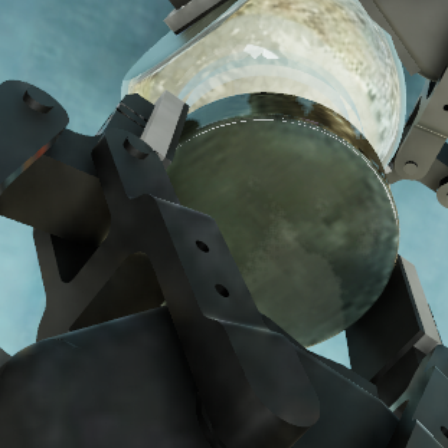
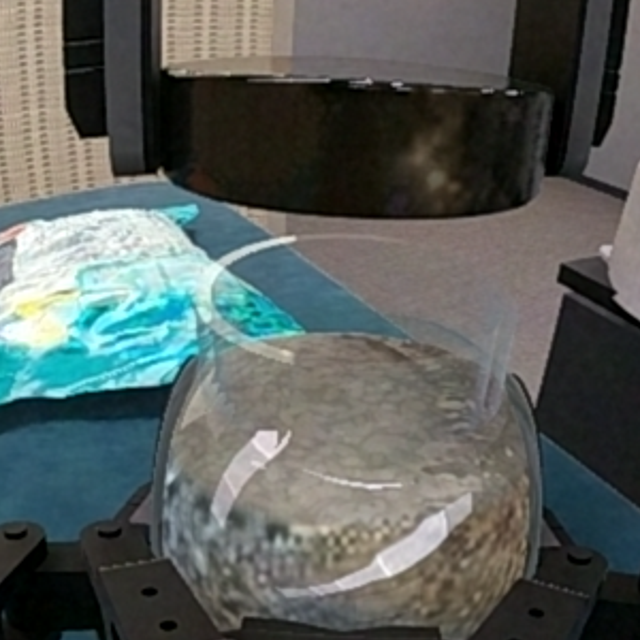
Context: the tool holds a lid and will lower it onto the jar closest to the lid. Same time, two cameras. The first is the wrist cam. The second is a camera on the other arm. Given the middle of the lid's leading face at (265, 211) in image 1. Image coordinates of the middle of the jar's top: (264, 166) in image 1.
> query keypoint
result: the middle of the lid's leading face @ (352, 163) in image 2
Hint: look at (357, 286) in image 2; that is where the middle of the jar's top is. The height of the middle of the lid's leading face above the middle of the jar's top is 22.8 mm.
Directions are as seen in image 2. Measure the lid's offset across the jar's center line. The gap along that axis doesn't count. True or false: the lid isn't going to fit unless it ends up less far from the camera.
True

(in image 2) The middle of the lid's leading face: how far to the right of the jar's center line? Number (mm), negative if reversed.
-2.4
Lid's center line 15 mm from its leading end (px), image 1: (264, 239)
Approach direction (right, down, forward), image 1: [-0.06, -0.37, 0.93]
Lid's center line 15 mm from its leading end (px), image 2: (357, 78)
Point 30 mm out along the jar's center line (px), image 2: (369, 125)
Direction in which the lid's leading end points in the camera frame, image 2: [-0.06, 0.85, 0.52]
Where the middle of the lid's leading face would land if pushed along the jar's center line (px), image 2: (344, 282)
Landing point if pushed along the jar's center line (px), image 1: (265, 175)
